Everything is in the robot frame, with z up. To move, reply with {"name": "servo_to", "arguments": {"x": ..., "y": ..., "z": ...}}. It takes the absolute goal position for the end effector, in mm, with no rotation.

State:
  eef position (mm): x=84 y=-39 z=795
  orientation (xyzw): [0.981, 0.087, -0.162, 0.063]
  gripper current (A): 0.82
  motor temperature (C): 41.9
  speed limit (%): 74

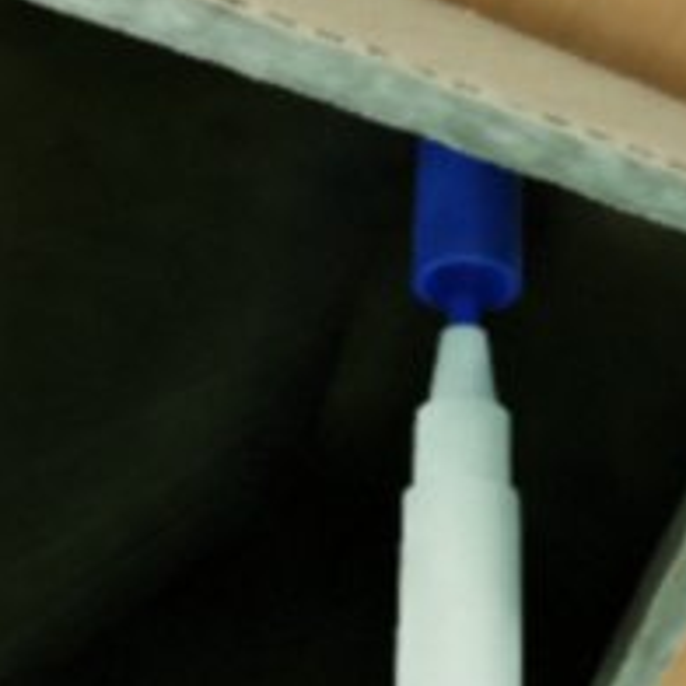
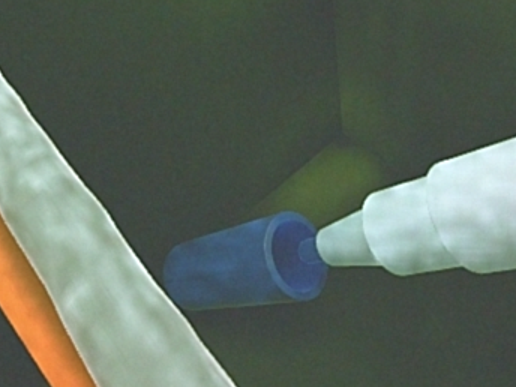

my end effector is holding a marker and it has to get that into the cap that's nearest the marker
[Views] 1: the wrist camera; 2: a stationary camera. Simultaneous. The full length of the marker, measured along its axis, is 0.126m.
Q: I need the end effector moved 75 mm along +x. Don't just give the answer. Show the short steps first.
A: Now at x=84 y=-39 z=795
Move by x=75 y=0 z=0
x: 84 + 75 = 159
y: -39 + 0 = -39
z: 795 + 0 = 795
=> {"name": "servo_to", "arguments": {"x": 159, "y": -39, "z": 795}}
